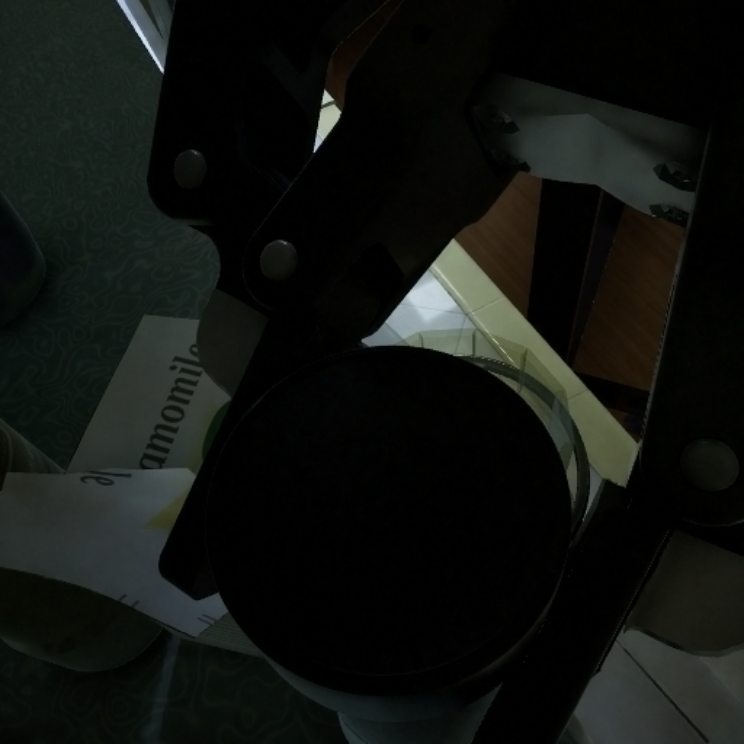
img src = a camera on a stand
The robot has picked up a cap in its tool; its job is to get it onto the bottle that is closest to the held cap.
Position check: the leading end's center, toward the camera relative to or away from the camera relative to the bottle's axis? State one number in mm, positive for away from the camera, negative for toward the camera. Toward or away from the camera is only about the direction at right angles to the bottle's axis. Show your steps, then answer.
Leading end at [393, 541], bottle at [451, 420]
Gap along the axis ≈ 4.9 mm
Pushed straight on, it lands at [396, 553]
Its miss has a component of 124.8 px toward the camera
Scale that way ≈ 6.63 px/mm
Offset = 124.8 / 6.63 = 18.8 mm
Answer: -18.8

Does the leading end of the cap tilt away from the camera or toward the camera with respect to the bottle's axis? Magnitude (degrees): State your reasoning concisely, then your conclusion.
If it were straight, the cap would be seen about 20° from end-on
It's seen about 19° from end-on
Its tail end leans 20 - 19 = 1° toward the camera, so its leading end points away from the camera
Answer: 1° away
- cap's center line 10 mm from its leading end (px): [387, 512]
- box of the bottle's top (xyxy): [337, 327, 572, 534]
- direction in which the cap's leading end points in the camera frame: [0.10, 0.54, 0.83]
